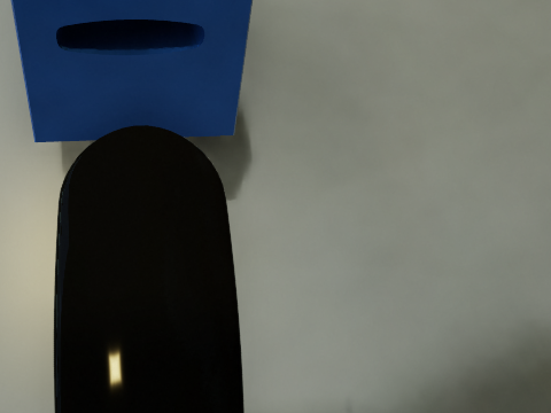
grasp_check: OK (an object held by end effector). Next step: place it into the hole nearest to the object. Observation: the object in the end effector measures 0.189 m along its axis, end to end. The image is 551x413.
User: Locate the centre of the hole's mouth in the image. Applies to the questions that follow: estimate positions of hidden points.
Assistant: [131, 37]
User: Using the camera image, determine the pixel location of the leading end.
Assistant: [142, 129]
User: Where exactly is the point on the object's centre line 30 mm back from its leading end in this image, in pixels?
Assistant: [148, 383]
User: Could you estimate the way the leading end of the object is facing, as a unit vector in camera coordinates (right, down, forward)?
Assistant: [-0.06, -0.92, 0.40]
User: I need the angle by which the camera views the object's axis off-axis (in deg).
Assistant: 60°
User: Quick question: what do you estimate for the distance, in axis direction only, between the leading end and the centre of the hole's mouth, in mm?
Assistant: 22 mm
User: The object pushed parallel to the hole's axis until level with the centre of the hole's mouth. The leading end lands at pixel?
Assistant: [132, 37]
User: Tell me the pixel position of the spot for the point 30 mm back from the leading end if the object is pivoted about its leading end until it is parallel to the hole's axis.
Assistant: [165, 343]
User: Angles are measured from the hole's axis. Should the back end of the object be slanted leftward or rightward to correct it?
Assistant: It should be slanted rightward.
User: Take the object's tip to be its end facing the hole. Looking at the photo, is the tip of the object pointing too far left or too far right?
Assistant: It's pointing too far right.
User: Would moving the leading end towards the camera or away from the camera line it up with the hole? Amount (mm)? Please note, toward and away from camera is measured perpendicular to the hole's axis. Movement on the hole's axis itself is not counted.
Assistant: 0 mm
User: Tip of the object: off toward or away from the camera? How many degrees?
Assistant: Toward, 22°
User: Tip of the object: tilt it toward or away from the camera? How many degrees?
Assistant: Away, 22°
